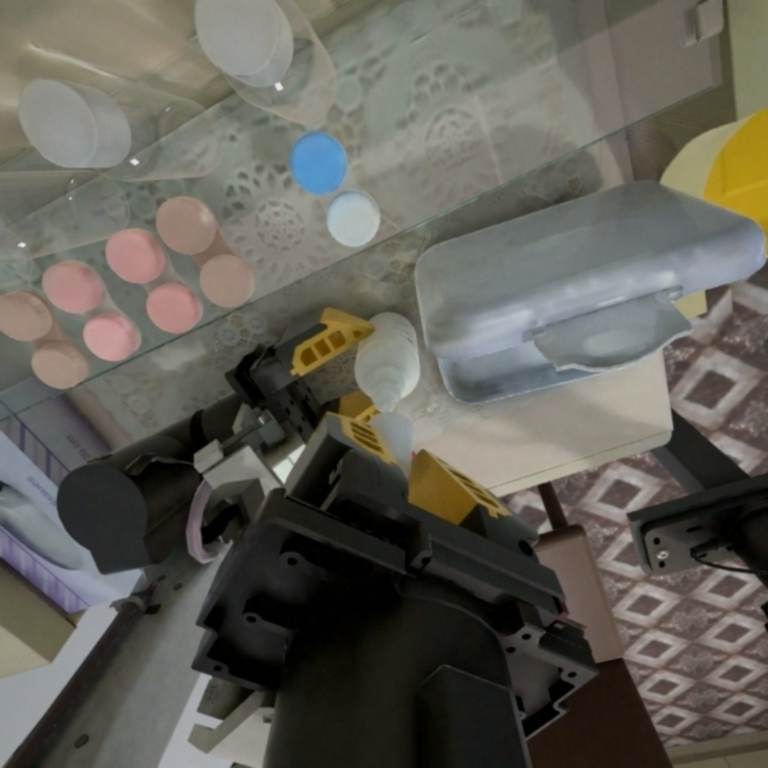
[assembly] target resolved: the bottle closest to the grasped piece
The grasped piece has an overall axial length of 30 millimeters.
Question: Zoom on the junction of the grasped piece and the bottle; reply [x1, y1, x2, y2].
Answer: [340, 370, 440, 470]
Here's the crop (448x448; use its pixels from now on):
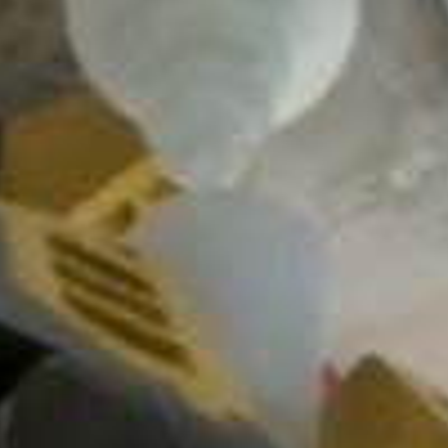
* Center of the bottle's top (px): (203, 176)
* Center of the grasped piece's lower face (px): (224, 274)
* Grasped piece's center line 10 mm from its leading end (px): (220, 330)
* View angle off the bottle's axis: 30.6 deg
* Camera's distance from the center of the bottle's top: 24.5 cm
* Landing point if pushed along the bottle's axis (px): (226, 141)

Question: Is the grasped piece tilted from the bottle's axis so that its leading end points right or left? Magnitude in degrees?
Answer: Right, 2.0 deg

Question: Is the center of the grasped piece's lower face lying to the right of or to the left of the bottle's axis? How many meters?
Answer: Right, 0.003 m

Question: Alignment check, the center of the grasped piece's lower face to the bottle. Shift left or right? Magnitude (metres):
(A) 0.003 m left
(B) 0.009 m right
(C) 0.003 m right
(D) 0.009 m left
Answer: A

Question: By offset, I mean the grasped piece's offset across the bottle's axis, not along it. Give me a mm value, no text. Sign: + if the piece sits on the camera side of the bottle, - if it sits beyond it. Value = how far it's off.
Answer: 5

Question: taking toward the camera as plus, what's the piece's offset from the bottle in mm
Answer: +5 mm

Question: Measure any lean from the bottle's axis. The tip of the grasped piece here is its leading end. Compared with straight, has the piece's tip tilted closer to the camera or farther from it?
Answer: Closer to the camera.

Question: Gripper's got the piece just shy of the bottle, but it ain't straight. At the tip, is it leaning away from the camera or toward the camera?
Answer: Toward
